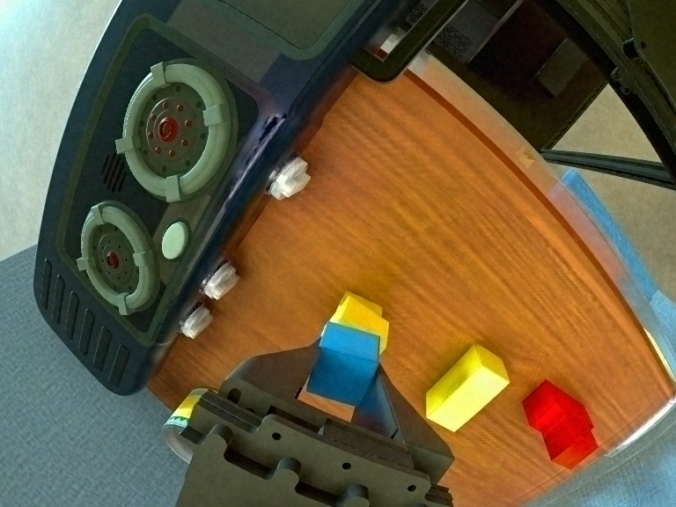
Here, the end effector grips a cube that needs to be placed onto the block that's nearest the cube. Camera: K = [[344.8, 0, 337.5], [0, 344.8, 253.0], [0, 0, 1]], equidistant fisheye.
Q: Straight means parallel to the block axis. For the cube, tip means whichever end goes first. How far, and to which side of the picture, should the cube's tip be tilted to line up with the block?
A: 2.0° to the right

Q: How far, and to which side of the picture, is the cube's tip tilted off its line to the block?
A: 2.0° to the left

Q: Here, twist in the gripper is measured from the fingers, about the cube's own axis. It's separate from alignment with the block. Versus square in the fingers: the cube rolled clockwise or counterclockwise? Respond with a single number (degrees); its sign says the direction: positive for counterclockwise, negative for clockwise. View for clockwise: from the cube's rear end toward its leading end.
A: 9.7

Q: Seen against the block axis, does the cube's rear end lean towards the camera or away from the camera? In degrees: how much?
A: 6.1° towards

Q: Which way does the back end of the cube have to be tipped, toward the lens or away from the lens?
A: Away from the lens

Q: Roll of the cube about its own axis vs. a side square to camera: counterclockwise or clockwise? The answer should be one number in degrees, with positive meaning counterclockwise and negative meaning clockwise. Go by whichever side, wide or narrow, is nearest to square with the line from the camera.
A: -3.8

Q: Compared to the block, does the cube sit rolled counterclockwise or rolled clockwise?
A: counterclockwise

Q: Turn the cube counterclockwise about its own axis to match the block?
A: no

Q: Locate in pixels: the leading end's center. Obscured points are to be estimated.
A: (347, 349)

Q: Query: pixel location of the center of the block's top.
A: (349, 349)

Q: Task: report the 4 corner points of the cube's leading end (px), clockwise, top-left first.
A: (327, 319), (380, 335), (365, 377), (315, 362)

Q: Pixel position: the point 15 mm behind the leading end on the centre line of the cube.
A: (343, 363)

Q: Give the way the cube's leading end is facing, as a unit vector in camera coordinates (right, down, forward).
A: [0.14, -0.22, 0.97]

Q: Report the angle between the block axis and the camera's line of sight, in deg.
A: 35.3

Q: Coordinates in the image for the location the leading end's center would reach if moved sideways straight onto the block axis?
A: (348, 352)

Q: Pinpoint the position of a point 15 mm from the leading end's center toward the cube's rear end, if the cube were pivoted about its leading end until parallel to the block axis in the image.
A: (342, 365)

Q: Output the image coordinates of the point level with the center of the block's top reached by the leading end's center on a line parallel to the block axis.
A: (348, 346)
